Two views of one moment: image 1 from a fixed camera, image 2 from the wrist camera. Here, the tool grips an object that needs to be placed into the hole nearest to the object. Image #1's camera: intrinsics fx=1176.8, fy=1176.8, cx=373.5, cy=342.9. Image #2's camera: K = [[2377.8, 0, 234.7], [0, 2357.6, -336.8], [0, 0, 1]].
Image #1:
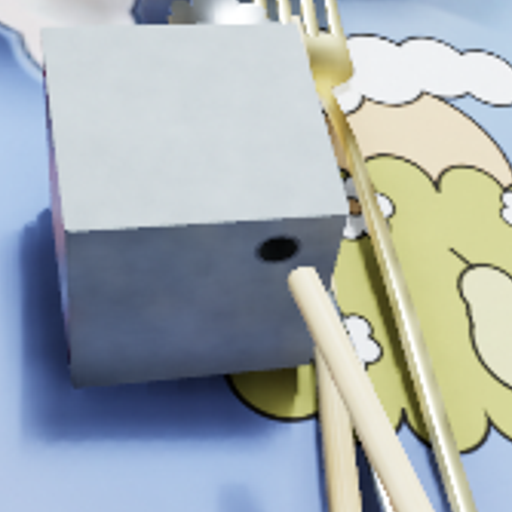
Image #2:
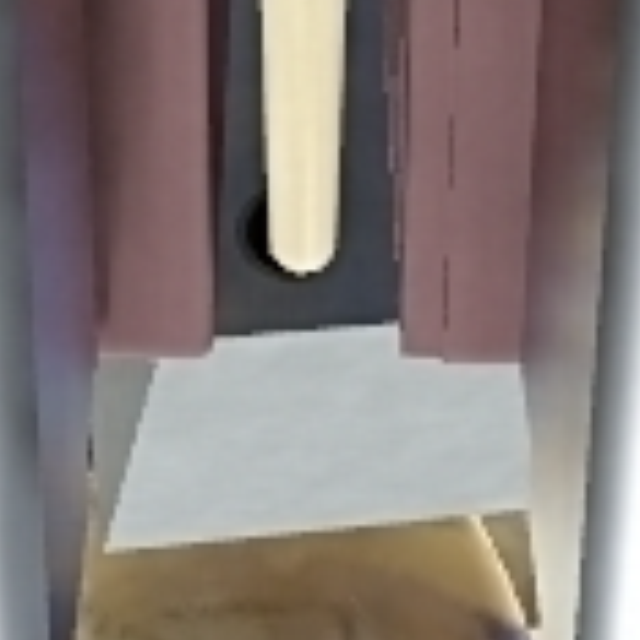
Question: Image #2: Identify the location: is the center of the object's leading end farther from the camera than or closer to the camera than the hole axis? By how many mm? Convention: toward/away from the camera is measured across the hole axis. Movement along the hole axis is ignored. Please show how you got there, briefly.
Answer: Image #2: leading end at (302, 245), hole at (286, 233)
Image #1: leading end at (300, 274), hole at (277, 249)
Let g be the gap along the axis, d the offset away from image #2's camera, and s the offset to the right in image #2
s ≈ 1.6 mm
In image #2 it looks -0.4 mm out along the axis: 0.47 g + 0.88 d - 0.01 s = -0.4
In image #1 it looks 5.0 mm out along the axis: 0.81 g + 0.44 d - 0.4 s = 5.0
Solving: g = 10.1 mm, d = -5.9 mm
Answer: 5.9 mm closer
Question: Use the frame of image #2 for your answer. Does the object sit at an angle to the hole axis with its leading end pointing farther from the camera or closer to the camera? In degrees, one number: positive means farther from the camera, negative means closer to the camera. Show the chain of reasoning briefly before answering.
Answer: Leading end at (302, 245)
30 mm back along its center line: (303, 79)
If it were straight, that would be at (369, 60)
The difference has a component of 37.1 px closer to the camera
At about 11.73 px/mm, that's 37.1 / 11.73 = 3.2 mm
Its back end leans asin(3.2 / 30) = 6° that way, so its leading end points farther from the camera
Answer: 6
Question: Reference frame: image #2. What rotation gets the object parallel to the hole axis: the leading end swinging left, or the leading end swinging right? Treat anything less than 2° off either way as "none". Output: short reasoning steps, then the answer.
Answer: Leading end at (302, 245)
30 mm back along its center line: (303, 79)
If it were straight, that would be at (369, 60)
The difference has a component of 55.8 px left
At about 13.84 px/mm, that's 55.8 / 13.84 = 4.0 mm
Its back end leans asin(4.0 / 30) = 8° that way, so its leading end points right
Answer: left
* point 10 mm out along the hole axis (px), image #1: (288, 293)
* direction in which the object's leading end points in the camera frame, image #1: [-0.39, -0.78, 0.48]
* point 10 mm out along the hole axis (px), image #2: (305, 179)
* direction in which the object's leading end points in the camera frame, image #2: [0.02, 0.60, 0.80]
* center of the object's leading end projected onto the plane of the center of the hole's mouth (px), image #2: (283, 298)
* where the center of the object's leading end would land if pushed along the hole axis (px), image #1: (288, 228)
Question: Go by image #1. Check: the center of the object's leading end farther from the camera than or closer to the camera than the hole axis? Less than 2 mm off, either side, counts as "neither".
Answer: closer
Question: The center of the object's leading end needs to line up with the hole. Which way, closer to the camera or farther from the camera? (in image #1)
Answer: farther
